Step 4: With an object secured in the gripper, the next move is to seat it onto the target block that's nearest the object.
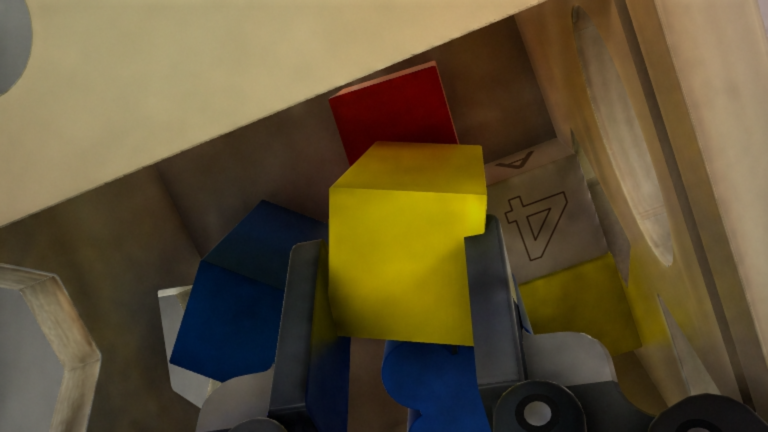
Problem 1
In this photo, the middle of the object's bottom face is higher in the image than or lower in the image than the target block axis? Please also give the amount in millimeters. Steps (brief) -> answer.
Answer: Leading end at (425, 199), target block at (413, 187)
Gap along the axis ≈ 0.8 mm
Pushed straight on, it lands at (425, 198)
Its miss has a component of 10.4 px toward the bottom of the picture
Scale that way ≈ 3.65 px/mm
Offset = 10.4 / 3.65 = 2.8 mm
Answer: 2.8 mm lower

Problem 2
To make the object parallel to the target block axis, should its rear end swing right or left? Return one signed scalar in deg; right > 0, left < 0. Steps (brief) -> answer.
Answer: Leading end at (425, 199)
50 mm back along its center line: (408, 259)
If it were straight, that would be at (422, 260)
The difference has a component of 13.6 px left
At about 5.12 px/mm, that's 13.6 / 5.12 = 2.7 mm
Its rear end leans asin(2.7 / 50) = 3° that way, so its leading end points right
Answer: 3

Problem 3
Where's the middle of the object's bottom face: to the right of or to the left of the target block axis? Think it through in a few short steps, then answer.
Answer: Leading end at (425, 199), target block at (413, 187)
Gap along the axis ≈ 0.8 mm
Pushed straight on, it lands at (425, 198)
Its miss has a component of 12.8 px right
Scale that way ≈ 3.75 px/mm
Offset = 12.8 / 3.75 = 3.4 mm
Answer: right

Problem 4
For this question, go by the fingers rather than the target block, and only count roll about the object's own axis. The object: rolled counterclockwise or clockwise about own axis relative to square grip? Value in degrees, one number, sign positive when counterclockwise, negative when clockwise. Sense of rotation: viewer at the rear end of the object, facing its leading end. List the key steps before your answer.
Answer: Across its leading end, its midline runs from (374, 196) to (478, 202)
Square in the fingers, that would run from (375, 207) to (477, 190)
So it's rolled about 14° clockwise
Answer: -14

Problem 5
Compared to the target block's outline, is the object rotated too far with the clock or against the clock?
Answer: with

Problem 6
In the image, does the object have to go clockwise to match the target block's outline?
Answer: No.
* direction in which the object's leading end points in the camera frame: [0.13, -0.26, 0.96]
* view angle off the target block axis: 13°
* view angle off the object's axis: 14°
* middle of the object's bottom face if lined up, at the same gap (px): (413, 188)
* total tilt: 3°
